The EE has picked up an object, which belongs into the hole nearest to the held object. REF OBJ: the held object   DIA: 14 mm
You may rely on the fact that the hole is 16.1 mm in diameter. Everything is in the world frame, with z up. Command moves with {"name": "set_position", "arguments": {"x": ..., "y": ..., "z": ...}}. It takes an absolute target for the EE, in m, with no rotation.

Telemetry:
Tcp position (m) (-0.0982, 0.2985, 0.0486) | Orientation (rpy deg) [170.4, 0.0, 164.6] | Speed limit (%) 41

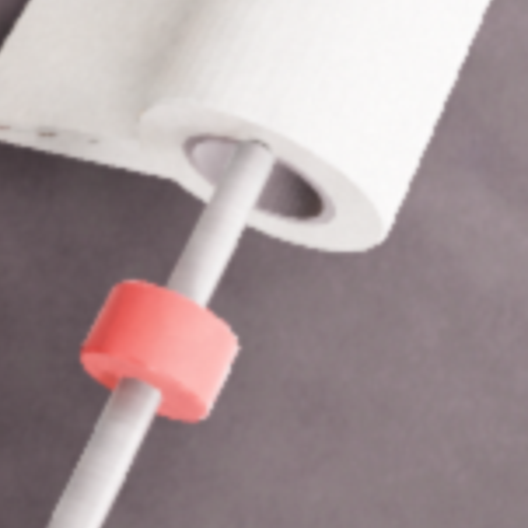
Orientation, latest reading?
[170.4, 0.0, 164.6]
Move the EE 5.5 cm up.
{"name": "set_position", "arguments": {"x": -0.0982, "y": 0.2985, "z": 0.1036}}
